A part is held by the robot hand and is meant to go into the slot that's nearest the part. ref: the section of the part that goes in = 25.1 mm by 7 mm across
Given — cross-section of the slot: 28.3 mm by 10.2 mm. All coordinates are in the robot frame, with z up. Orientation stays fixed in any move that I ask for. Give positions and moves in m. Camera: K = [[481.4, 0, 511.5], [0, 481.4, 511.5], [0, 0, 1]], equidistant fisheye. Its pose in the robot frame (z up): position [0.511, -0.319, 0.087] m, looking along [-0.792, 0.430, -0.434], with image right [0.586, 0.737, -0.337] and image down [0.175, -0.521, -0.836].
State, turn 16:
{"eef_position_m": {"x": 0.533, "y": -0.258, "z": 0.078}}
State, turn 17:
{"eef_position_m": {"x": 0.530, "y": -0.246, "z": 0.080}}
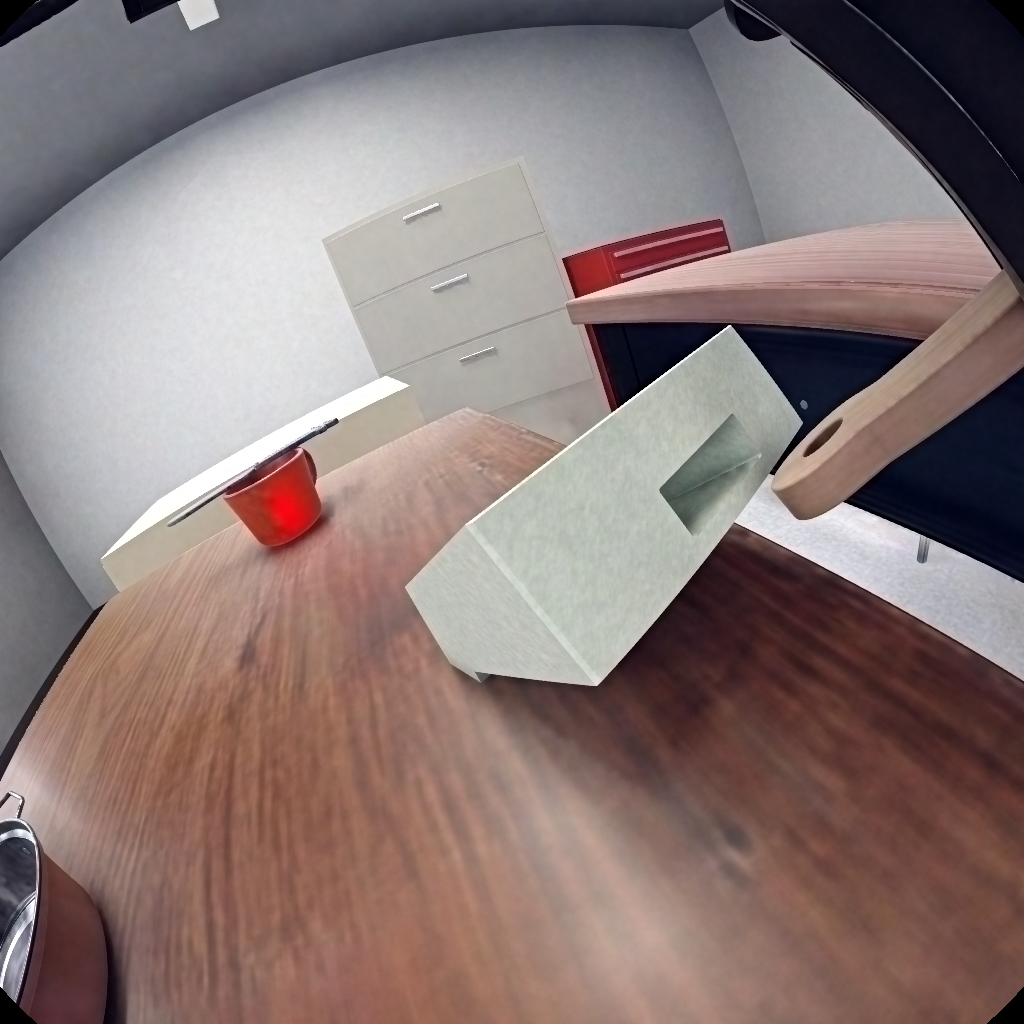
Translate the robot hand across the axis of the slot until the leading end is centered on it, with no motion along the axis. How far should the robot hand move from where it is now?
{"x": -0.005, "y": -0.008, "z": 0.009}
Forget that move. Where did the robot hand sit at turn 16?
{"x": 0.533, "y": -0.258, "z": 0.078}
